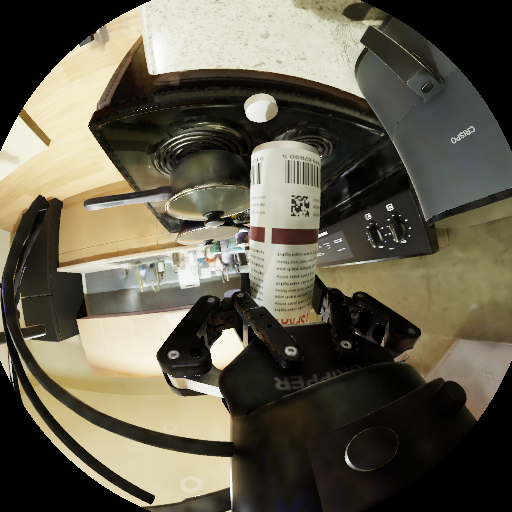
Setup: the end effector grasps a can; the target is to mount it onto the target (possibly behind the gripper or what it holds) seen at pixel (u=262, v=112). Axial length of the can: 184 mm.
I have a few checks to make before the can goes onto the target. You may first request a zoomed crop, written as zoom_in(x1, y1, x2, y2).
zoom_in(170, 80, 370, 280)
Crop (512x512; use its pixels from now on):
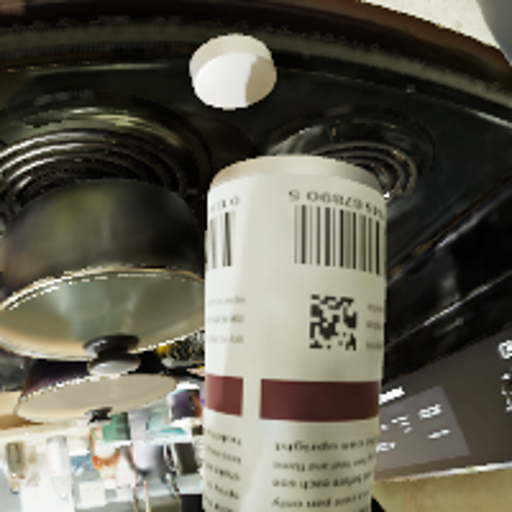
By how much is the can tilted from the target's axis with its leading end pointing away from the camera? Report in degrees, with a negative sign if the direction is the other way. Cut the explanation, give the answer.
-15
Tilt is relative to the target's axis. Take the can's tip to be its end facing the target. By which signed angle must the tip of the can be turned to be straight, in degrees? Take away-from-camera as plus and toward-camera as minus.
+15°
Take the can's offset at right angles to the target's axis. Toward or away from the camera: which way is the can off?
Away from the camera
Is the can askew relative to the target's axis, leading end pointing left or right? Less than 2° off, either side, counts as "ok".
Right
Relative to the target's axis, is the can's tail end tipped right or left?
Left
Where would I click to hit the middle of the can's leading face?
[296, 183]
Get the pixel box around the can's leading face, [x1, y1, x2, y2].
[213, 153, 380, 205]
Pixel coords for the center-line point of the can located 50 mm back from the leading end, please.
[294, 344]
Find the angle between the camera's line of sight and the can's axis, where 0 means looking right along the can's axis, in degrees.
72°
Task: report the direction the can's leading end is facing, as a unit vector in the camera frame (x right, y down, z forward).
[0.02, -0.97, -0.23]
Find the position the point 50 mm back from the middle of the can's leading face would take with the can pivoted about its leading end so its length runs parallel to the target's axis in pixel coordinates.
[336, 334]
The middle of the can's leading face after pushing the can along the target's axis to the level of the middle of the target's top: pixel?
[271, 105]
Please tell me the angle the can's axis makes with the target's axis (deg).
21°
